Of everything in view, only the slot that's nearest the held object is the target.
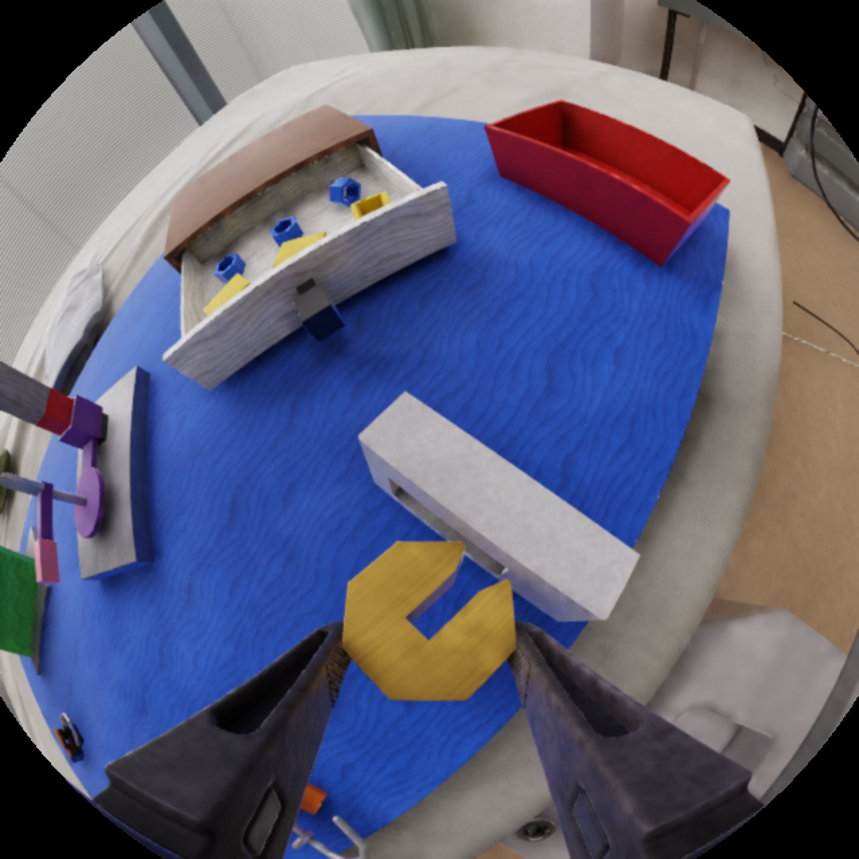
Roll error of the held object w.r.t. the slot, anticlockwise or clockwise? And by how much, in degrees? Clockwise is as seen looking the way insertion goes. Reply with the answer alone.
anticlockwise, 8°
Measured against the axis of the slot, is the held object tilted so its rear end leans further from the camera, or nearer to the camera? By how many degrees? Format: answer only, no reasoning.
nearer, 6°
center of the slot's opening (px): (445, 529)
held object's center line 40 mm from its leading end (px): (380, 665)
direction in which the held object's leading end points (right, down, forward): [0.71, -0.54, 0.46]
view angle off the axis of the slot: 77°
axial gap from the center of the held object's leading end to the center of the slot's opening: 3.3 mm
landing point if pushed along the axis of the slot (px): (490, 560)
